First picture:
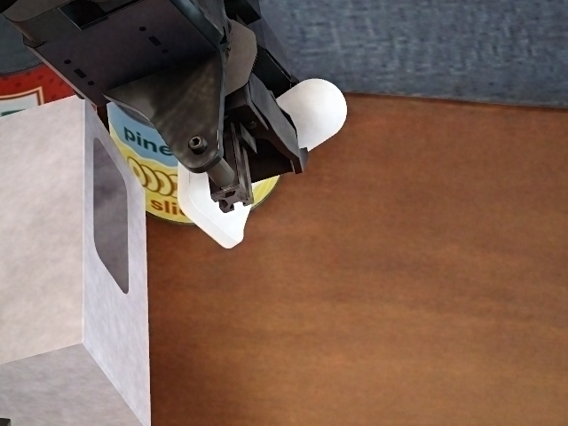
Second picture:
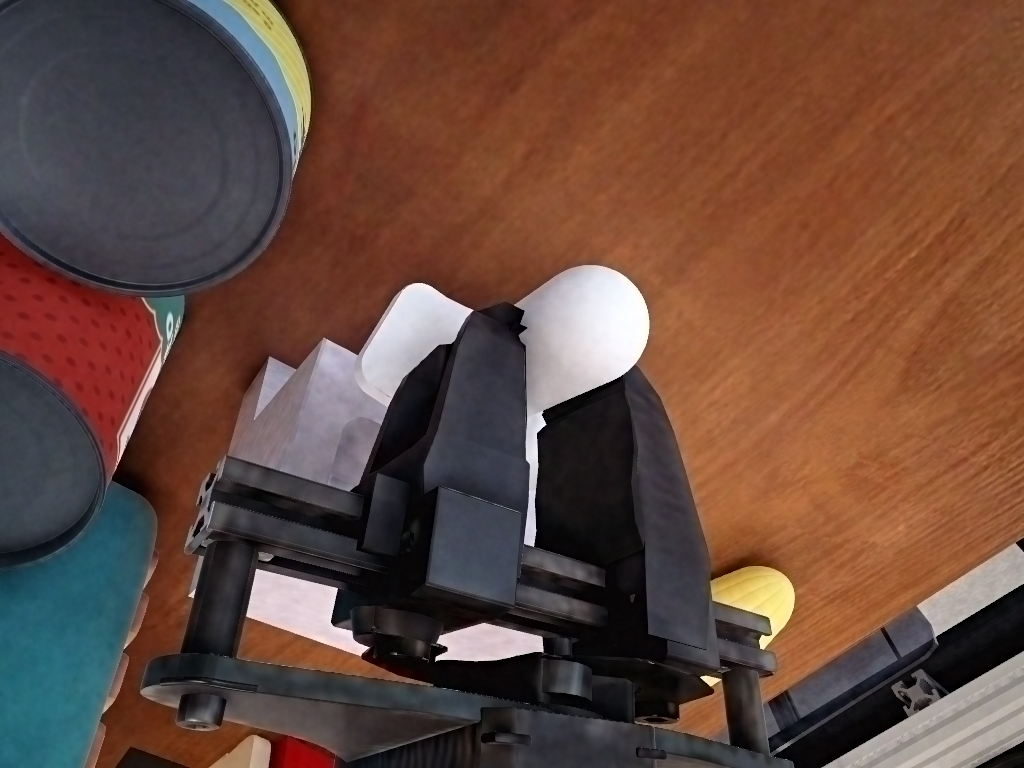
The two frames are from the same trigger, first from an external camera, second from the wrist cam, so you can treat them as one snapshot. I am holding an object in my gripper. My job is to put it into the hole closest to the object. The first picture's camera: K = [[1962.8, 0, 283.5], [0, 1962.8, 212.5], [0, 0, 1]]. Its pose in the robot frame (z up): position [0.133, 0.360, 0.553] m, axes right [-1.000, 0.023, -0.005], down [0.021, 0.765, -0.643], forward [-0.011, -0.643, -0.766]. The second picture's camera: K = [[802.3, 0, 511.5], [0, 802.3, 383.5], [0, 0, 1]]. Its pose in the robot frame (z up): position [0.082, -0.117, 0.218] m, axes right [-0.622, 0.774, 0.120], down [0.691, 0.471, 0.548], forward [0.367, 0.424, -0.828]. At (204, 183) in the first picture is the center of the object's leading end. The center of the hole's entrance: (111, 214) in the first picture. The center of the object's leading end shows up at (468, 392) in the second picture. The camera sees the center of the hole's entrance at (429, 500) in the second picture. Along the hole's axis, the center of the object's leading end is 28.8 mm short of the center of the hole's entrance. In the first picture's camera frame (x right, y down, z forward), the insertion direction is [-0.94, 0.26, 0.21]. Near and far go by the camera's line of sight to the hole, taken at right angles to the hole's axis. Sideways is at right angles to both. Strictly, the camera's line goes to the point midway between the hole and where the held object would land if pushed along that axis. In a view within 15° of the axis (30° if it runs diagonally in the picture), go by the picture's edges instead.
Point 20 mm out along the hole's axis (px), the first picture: (169, 198)
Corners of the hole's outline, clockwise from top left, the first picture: (93, 130), (127, 182), (129, 301), (93, 249)
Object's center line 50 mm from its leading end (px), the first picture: (324, 101)
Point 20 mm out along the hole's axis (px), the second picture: (479, 463)
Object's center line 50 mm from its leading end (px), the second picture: (602, 322)
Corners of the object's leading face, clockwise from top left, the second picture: (403, 280), (576, 403), (531, 503), (342, 379)
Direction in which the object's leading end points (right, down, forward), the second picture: [-0.47, 0.23, 0.85]
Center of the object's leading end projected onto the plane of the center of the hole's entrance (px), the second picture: (398, 452)
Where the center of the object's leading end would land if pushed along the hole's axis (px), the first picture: (121, 207)

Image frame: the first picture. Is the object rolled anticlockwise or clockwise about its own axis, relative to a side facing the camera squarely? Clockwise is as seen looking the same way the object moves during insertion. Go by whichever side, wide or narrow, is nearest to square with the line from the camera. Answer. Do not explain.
Anticlockwise

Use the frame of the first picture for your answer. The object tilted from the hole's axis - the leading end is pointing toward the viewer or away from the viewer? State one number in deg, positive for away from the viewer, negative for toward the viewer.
13

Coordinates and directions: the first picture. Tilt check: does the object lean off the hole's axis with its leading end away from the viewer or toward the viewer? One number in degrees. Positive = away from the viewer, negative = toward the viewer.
13

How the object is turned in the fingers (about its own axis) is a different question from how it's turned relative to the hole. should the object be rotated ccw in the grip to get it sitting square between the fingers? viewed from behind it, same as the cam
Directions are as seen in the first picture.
yes

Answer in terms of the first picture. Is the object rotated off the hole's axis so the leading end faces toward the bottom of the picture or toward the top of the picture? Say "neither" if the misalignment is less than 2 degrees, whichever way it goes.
Down

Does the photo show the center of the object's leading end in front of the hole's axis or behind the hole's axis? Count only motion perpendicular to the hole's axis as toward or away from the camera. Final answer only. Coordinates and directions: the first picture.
Behind

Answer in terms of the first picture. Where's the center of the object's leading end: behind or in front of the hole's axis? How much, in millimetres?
Behind, 13 mm

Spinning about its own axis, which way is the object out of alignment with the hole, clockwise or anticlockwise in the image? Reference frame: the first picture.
It's out clockwise.
